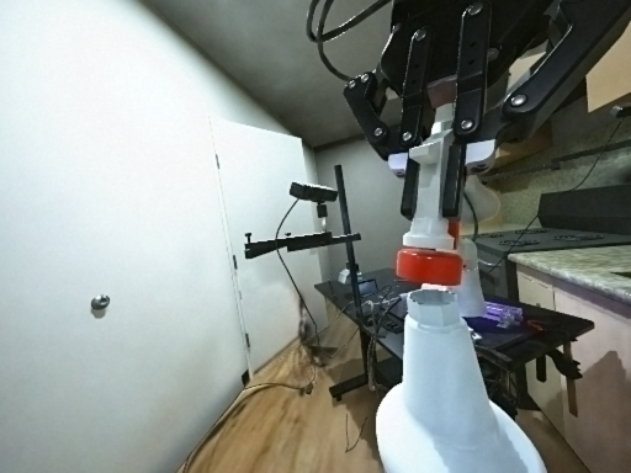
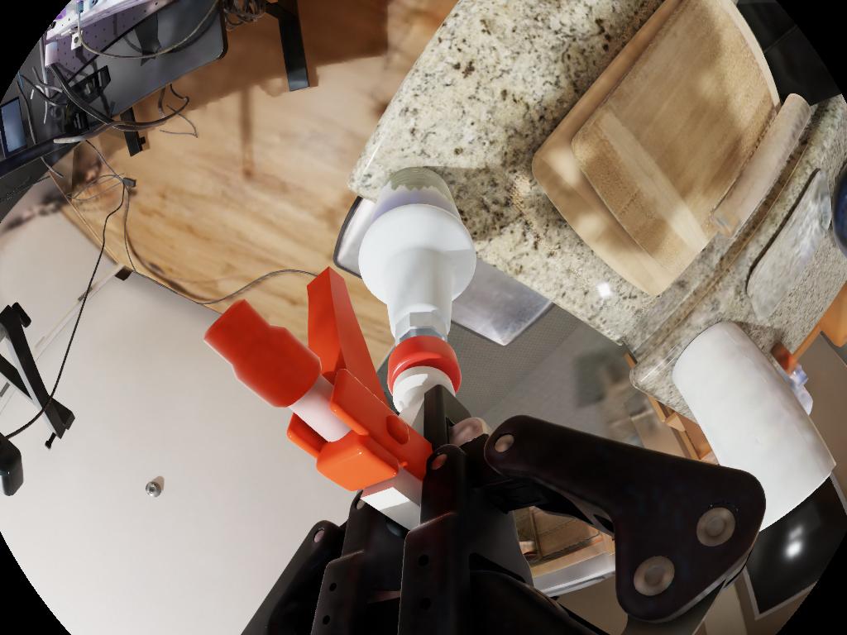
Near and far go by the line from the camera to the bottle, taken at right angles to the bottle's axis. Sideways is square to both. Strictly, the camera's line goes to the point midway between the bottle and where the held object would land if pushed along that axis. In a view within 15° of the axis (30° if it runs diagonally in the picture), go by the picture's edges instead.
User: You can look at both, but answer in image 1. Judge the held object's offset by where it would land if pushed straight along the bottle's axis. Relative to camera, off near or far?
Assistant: Near
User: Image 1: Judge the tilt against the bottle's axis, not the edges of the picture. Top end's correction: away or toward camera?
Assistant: toward
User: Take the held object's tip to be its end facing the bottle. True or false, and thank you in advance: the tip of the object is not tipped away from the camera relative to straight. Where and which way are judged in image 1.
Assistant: True
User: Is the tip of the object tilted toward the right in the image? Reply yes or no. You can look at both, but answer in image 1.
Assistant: no
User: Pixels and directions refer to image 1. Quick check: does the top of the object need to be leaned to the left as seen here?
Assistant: Yes.
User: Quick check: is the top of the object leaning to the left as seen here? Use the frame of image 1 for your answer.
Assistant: No.
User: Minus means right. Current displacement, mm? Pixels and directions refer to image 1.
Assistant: 1 mm
